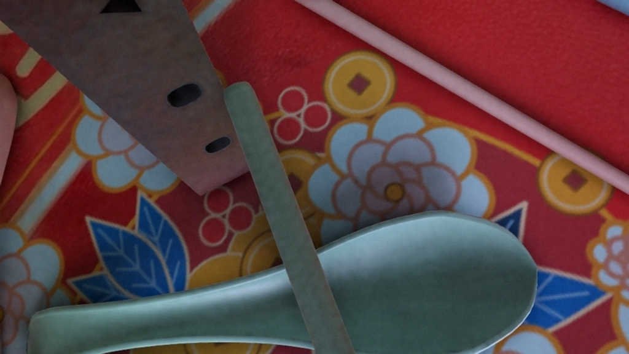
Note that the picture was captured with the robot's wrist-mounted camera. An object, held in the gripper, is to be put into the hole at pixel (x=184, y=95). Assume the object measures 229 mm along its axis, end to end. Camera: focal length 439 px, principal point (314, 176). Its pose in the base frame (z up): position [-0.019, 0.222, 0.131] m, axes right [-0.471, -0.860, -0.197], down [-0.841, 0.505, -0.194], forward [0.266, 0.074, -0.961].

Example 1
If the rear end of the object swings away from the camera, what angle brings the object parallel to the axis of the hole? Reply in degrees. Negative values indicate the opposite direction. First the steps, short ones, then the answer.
If it were straight, the object would be seen about 60° from end-on
It's seen about 62° from end-on
Its rear end leans 62 - 60 = 2° further from the camera, so its leading end points nearer to the camera
Answer: -2
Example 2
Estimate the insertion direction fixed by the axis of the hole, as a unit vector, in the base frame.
[1.00, 0.00, 0.00]
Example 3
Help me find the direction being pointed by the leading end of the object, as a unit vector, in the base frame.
[0.99, -0.13, 0.02]
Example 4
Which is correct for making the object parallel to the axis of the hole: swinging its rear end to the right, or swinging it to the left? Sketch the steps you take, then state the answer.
Leading end at (236, 86)
30 mm back along its center line: (289, 230)
If it were straight, that would be at (308, 220)
The difference has a component of 20.7 px to the left
At about 5.69 px/mm, that's 20.7 / 5.69 = 3.6 mm
Its rear end leans asin(3.6 / 30) = 7° that way, so its leading end points to the right
Answer: right
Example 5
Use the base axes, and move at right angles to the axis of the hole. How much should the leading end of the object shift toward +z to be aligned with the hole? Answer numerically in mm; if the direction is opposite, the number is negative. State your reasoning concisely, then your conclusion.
Move to the right ≈ -9.7 mm, along [0.00, -0.98, -0.20]
Move further from the camera ≈ 1.5 mm, along [0.00, 0.20, -0.98]
z: -9.7 × -0.2 + 1.5 × -0.98 = 0.5 mm
Answer: 0.5
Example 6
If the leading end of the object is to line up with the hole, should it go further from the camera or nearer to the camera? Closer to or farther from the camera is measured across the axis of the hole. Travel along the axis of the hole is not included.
further
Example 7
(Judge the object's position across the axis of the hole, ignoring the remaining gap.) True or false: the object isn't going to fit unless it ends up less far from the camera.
False
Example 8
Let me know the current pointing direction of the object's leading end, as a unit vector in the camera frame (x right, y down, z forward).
[-0.36, -0.90, 0.24]
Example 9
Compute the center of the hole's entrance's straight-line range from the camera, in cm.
9.1 cm
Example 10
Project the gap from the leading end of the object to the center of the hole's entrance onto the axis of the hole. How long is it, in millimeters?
3.9 mm
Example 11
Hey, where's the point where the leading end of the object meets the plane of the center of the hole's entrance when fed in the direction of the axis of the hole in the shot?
(227, 70)
